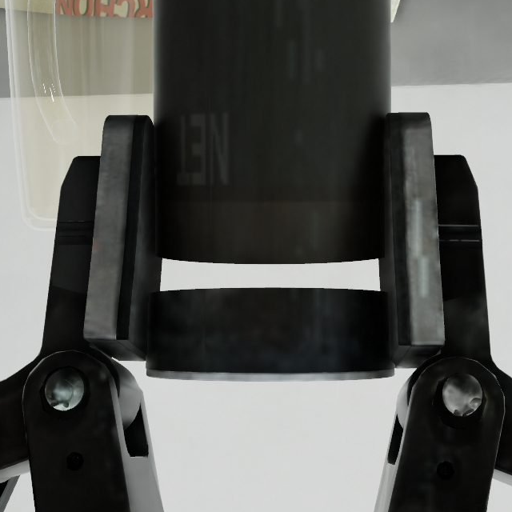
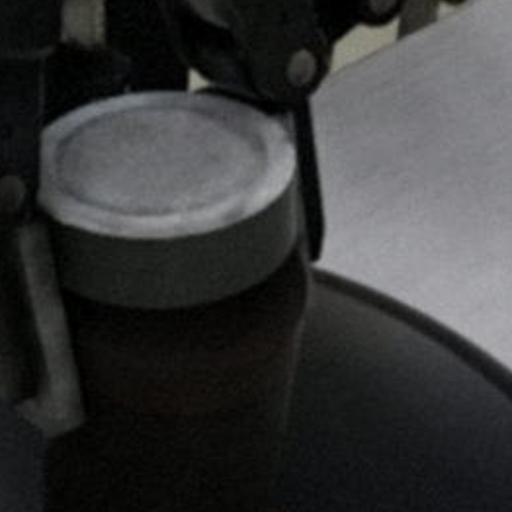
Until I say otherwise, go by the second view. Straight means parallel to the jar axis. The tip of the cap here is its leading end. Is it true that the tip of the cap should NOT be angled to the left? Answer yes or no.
no
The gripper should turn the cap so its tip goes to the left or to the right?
So the tip goes to the left.
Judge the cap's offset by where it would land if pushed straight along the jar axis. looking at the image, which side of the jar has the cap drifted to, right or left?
left
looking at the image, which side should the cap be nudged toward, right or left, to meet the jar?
right
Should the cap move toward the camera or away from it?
toward
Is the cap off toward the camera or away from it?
away
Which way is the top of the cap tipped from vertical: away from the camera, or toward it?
away
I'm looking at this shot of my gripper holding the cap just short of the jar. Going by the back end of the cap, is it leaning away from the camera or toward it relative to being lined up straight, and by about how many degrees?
Away from the camera, 8°
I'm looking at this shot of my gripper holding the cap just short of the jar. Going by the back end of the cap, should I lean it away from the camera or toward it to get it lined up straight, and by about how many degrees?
Toward the camera, 8°
